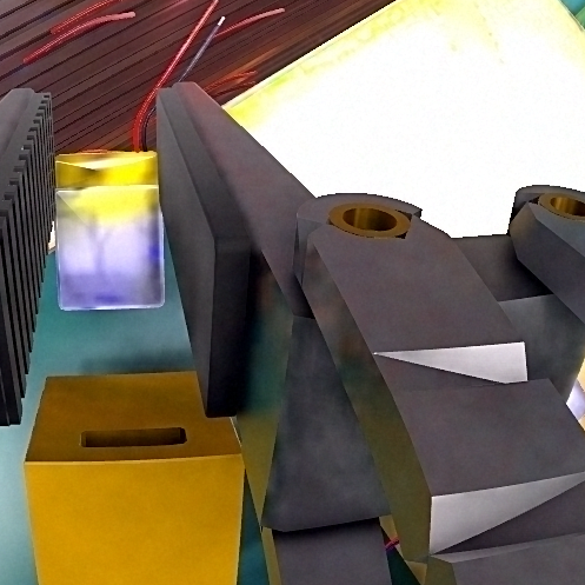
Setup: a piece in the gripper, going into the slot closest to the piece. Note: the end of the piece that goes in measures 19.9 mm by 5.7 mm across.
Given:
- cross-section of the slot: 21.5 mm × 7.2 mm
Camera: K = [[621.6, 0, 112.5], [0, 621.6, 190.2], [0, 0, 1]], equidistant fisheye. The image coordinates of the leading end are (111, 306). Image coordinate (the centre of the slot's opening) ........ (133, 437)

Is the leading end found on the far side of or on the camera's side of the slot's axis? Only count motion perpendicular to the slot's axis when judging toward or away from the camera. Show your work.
Leading end at (111, 306), slot at (133, 437)
Gap along the axis ≈ 28.1 mm
Pushed straight in, it lands at (117, 434)
Its miss has a component of 3.9 px away from the camera
Scale that way ≈ 2.36 px/mm
Offset = 3.9 / 2.36 = 1.7 mm
So: far side
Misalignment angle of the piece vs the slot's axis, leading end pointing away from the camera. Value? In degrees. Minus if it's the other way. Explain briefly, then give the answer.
If it were straight, the piece would be seen about 73° from end-on
It's seen about 73° from end-on
Its rear end leans 73 - 73 = 0°
So: 0
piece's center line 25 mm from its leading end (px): (106, 175)
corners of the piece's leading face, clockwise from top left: (61, 303), (163, 300), (165, 308), (58, 311)
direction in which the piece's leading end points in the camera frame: [0.04, 0.99, 0.11]
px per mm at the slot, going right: 5.0
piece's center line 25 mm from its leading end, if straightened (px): (106, 175)
